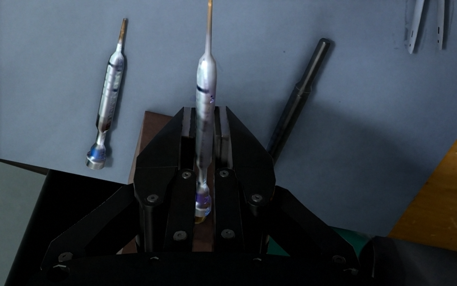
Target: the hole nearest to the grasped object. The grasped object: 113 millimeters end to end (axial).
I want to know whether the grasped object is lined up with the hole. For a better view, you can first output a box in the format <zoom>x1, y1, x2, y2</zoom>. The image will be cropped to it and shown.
<zoom>140, 140, 240, 240</zoom>
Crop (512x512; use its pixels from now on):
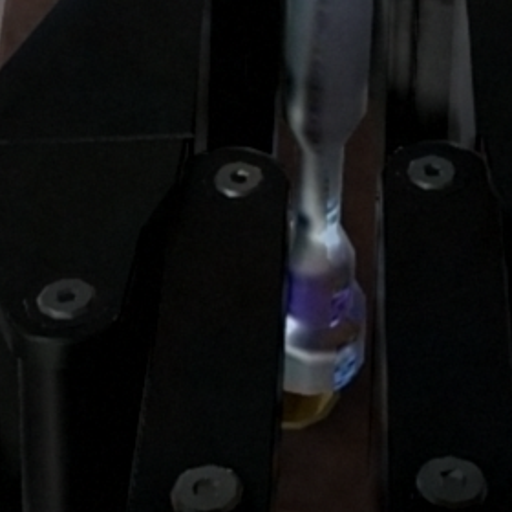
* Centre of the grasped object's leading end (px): (309, 351)
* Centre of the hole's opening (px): (269, 371)
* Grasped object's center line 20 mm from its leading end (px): (315, 211)
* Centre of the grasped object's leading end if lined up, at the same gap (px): (278, 345)
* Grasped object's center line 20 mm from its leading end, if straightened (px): (366, 202)
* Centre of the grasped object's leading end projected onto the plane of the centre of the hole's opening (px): (299, 376)
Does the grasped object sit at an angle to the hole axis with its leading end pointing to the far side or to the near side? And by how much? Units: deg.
8.8 degrees to the far side
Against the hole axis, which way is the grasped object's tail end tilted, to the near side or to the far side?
Near side
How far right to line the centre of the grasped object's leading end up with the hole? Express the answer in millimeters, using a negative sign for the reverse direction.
-2.9
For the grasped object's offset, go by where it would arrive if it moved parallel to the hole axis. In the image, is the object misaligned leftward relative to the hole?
No
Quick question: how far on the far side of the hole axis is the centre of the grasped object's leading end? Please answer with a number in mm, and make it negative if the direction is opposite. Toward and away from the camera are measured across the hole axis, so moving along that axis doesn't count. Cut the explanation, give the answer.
0.8
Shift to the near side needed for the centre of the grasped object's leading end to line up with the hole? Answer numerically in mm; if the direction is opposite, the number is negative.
0.8
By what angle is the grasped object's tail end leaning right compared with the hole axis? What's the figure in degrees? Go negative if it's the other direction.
-11.7
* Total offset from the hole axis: 3.0 mm
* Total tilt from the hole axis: 14.6 degrees
